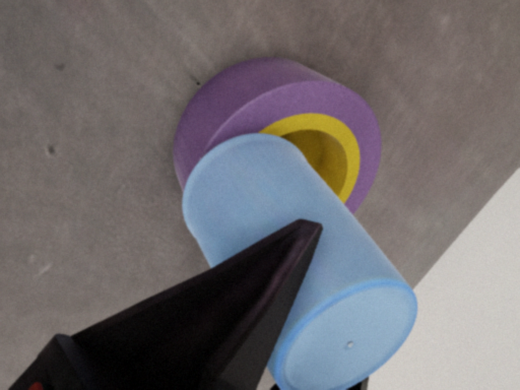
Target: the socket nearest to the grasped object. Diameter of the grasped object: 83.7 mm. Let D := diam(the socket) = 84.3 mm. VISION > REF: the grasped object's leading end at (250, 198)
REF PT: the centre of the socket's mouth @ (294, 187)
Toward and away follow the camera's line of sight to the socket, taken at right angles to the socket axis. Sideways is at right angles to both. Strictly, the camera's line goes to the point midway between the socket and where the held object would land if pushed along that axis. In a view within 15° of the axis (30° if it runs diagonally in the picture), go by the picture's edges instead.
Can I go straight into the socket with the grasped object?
Not yet. Swing the grasped object's rear end 7 degrees to the far side, pivoting on its leading end. Move the grasped object 27 mm right and 22 mm to the far side. Then guide it straight in.

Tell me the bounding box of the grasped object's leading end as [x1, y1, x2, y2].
[182, 133, 311, 253]

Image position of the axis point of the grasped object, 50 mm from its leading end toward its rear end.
(283, 246)

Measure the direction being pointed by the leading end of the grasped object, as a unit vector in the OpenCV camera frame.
[-0.34, -0.46, 0.82]

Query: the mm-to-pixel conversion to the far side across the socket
1.1

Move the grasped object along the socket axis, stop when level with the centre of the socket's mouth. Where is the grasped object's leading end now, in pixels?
(247, 192)

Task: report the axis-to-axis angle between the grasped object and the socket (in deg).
7 degrees
